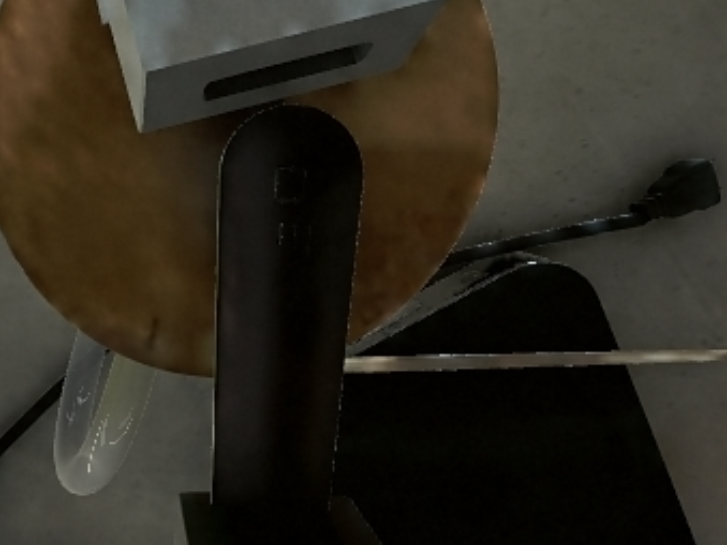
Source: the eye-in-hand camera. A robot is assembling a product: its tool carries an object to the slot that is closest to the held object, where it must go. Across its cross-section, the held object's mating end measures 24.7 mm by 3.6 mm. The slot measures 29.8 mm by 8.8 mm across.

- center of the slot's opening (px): (286, 71)
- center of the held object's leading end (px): (295, 105)
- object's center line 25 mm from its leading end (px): (285, 252)
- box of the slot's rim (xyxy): [200, 39, 376, 102]
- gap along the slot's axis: 6.9 mm
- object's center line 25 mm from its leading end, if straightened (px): (336, 243)
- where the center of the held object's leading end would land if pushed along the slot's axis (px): (284, 69)
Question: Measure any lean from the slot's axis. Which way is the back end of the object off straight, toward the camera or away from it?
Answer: Away from the camera, by 5°.
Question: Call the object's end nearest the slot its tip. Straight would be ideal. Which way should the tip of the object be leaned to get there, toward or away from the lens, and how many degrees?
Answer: Away from the lens, 5°
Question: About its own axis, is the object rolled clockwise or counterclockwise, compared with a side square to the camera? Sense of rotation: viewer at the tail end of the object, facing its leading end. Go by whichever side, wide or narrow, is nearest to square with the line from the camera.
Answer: clockwise
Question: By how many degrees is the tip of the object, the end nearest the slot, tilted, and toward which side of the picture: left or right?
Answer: 20° to the right
